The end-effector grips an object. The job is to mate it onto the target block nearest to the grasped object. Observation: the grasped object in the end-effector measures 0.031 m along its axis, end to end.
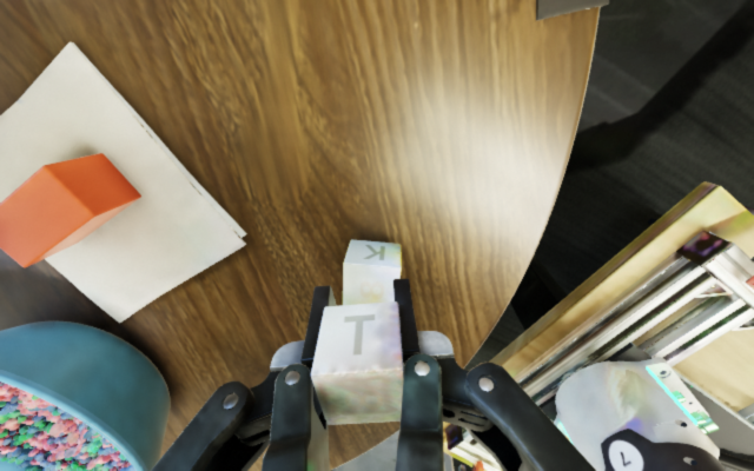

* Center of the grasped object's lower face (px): (365, 328)
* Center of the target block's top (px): (370, 289)
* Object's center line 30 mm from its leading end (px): (361, 398)
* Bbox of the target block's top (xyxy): [341, 263, 401, 314]
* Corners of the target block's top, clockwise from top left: (342, 263), (401, 268), (396, 314), (341, 310)
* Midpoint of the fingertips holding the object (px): (365, 295)
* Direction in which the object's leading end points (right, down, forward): [0.01, -0.52, 0.85]
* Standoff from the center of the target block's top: 33.5 mm
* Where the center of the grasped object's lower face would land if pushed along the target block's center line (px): (371, 283)
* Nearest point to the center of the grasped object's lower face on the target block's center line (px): (363, 335)
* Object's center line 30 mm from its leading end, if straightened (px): (356, 391)
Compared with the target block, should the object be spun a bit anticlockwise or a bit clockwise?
clockwise
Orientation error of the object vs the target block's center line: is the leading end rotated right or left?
Left
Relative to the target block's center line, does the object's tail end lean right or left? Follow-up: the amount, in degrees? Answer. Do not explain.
Right, 4°
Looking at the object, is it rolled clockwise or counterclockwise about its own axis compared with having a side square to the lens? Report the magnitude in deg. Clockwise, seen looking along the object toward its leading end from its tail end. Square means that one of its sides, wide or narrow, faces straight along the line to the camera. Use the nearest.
Counterclockwise, 9°
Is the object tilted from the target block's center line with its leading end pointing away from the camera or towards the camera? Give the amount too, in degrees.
Towards, 6°
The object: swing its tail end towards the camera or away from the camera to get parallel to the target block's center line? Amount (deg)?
Towards, 6°
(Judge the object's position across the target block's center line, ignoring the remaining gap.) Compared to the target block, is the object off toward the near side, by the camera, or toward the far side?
Toward the near side, 3.9 mm.
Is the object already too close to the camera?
Yes
